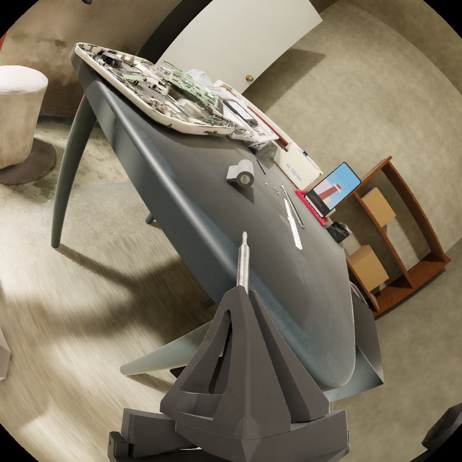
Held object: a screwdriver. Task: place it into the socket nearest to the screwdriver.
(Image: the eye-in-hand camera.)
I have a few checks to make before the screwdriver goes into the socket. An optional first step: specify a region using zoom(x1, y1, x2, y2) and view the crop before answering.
zoom(190, 170, 330, 310)
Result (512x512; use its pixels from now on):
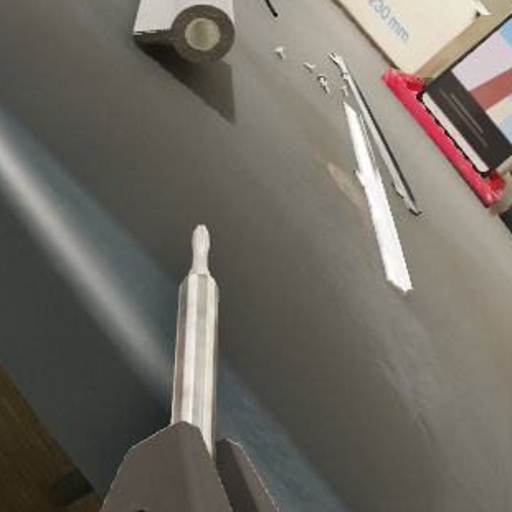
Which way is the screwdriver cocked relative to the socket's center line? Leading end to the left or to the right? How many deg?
1° right
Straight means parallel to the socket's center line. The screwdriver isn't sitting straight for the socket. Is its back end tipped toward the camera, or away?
Away
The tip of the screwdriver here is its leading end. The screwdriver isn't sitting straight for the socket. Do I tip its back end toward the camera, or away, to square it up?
Toward
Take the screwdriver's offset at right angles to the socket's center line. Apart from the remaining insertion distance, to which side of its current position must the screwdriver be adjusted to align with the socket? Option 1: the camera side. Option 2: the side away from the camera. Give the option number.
1
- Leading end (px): [201, 226]
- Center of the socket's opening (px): [202, 34]
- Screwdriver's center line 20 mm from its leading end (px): [198, 309]
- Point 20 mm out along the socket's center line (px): [202, 60]
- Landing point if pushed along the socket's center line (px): [203, 54]
